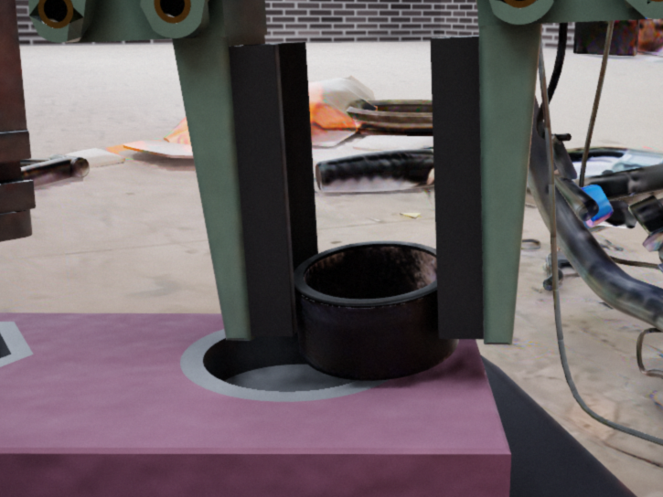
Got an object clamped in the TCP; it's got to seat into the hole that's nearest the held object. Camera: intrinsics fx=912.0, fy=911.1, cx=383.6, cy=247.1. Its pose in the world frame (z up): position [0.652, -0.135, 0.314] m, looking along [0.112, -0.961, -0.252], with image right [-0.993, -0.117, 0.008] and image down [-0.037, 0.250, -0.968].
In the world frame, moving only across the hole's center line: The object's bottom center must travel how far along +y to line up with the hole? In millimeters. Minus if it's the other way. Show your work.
Move right ≈ -15.6 mm, along [-0.99, -0.17, 0.00]
Move to the far side ≈ 1.3 mm, along [0.17, -0.99, 0.00]
y: -15.6 × -0.17 + 1.3 × -0.99 = 1.4 mm
So: 1.4
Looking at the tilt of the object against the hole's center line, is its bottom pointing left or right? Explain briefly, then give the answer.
Bottom at [379, 340]
10 mm back along its center line: [375, 291]
If it were straight, that would be at [379, 289]
The difference has a component of 4.4 px left
At about 5.5 px/mm, that's 4.4 / 5.5 = 0.8 mm
Its back end leans asin(0.8 / 10) = 5° that way, so its bottom points right
So: right
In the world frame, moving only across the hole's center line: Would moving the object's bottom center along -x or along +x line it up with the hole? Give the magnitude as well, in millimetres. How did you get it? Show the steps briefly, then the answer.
Move right ≈ -15.6 mm, along [-0.99, -0.17, 0.00]
Move to the far side ≈ 1.3 mm, along [0.17, -0.99, 0.00]
x: -15.6 × -0.99 + 1.3 × 0.17 = 15.7 mm
So: +x, 15.7 mm
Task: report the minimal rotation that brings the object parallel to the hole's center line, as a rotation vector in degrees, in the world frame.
[7, -3, 0]
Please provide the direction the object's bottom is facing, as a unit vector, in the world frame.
[-0.06, -0.13, -0.99]
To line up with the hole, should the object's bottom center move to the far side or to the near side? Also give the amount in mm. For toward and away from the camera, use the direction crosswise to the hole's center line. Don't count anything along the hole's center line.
far side, 1.3 mm
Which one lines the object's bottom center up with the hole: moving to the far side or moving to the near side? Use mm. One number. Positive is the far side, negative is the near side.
1.3
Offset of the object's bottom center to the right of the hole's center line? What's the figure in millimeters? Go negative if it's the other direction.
15.6
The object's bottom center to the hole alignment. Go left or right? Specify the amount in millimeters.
left, 15.6 mm
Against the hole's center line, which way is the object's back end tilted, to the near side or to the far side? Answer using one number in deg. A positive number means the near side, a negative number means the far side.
7
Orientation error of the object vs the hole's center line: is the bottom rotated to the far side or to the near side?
far side
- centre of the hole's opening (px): [295, 354]
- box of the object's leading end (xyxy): [299, 306, 458, 381]
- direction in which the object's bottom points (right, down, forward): [0.07, 0.93, 0.37]
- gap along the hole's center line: 3.1 mm
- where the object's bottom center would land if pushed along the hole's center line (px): [378, 356]
